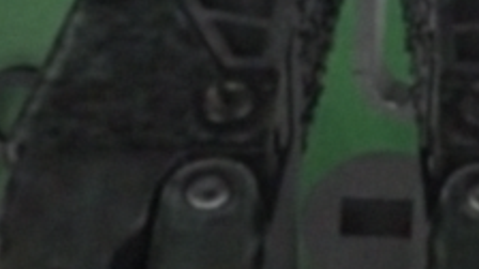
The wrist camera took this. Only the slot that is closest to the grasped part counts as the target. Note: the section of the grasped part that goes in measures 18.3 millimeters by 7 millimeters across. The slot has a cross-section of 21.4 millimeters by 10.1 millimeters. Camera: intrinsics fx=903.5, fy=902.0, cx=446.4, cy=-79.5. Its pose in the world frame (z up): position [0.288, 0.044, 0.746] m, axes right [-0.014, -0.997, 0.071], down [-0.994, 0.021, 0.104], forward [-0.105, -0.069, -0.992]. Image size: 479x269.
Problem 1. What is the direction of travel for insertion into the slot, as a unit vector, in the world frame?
[-0.86, 0.07, -0.51]
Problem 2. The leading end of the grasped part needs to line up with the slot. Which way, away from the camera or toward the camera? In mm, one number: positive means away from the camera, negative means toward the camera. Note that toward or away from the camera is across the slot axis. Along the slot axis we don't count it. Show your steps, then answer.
Leading end at [396, 106], slot at [387, 217]
Gap along the axis ≈ 32.2 mm
Pushed straight in, it lands at [387, 203]
Its miss has a component of 13.7 px away from the camera
Scale that way ≈ 3.8 px/mm
Offset = 13.7 / 3.8 = 3.6 mm
Answer: -3.6
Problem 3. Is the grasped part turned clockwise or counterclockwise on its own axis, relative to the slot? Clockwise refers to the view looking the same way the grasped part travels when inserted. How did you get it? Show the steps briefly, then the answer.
Across its leading end, its midline runs from [373, 97] to [418, 115]
Matched to the slot, that would run from [371, 105] to [421, 107]
So it's rolled about 25° clockwise
Answer: clockwise
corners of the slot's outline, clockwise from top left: [340, 196], [435, 200], [435, 239], [337, 235]
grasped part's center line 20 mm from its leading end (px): [402, 34]
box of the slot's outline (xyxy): [337, 196, 435, 239]
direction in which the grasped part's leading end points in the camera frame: [-0.09, 0.80, 0.59]
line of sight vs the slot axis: 36°
